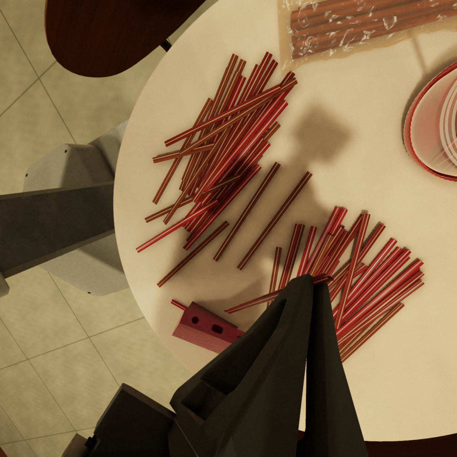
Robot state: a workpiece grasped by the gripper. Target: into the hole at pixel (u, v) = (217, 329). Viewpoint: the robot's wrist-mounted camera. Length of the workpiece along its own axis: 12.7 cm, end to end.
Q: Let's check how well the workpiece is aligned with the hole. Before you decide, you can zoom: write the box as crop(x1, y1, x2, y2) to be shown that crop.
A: crop(180, 270, 280, 370)
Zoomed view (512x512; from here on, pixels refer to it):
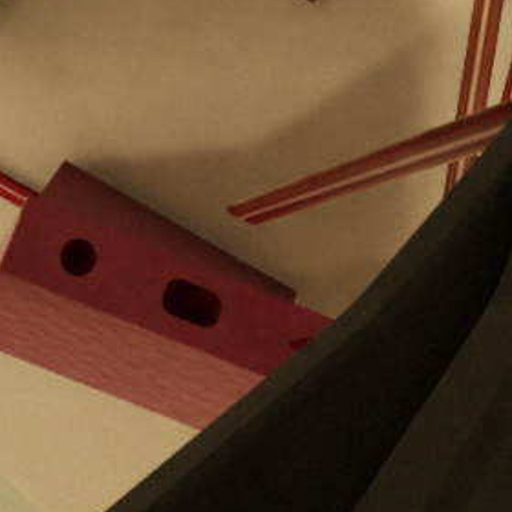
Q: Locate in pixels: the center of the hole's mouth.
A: (192, 303)
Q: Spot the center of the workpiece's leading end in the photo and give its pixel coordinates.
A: (243, 214)
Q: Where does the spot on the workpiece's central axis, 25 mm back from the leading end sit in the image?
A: (299, 195)
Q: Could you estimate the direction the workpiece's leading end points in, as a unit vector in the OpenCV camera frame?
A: [-0.34, 0.40, 0.85]
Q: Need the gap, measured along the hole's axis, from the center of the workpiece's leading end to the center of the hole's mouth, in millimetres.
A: 22.7
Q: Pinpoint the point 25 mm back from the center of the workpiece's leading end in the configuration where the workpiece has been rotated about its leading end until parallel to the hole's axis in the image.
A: (291, 169)
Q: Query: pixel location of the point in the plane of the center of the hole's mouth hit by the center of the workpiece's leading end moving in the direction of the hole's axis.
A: (206, 248)
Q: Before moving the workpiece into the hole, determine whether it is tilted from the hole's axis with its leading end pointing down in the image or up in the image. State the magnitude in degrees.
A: 8.3 degrees up
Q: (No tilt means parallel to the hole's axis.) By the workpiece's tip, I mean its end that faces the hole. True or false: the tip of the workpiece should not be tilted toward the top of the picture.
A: True
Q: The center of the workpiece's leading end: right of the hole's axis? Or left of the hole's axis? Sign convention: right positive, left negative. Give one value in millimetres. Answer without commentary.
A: 2.4
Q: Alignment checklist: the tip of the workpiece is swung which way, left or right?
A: left
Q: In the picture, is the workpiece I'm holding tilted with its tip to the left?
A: Yes
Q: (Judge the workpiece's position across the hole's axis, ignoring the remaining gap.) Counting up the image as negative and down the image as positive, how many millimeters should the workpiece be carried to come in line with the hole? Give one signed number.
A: +9.5 mm
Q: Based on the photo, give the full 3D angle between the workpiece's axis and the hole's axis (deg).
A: 8.8
